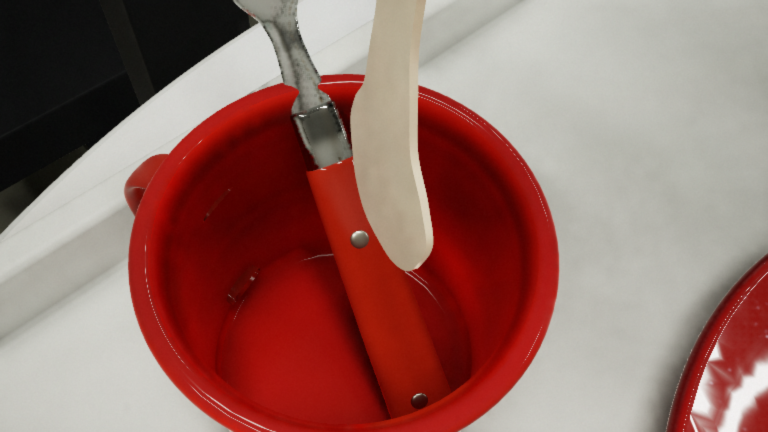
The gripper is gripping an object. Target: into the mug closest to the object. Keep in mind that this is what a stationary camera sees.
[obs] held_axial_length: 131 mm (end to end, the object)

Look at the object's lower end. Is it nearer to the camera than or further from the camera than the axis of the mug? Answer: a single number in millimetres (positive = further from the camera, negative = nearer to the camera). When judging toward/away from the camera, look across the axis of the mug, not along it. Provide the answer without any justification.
-1.9

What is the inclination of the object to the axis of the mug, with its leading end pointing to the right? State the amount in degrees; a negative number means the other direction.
-1

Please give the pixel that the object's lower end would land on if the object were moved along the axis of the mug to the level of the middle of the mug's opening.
(379, 243)

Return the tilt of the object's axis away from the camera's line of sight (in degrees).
31°

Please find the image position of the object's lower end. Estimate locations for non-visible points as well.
(380, 235)

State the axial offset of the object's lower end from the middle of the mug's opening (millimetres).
3.4 mm

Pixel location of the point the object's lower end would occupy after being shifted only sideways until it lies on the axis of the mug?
(351, 226)

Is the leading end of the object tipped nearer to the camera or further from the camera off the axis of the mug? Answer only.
Nearer

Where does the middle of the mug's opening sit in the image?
(351, 234)

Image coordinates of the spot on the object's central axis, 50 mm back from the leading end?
(399, 64)
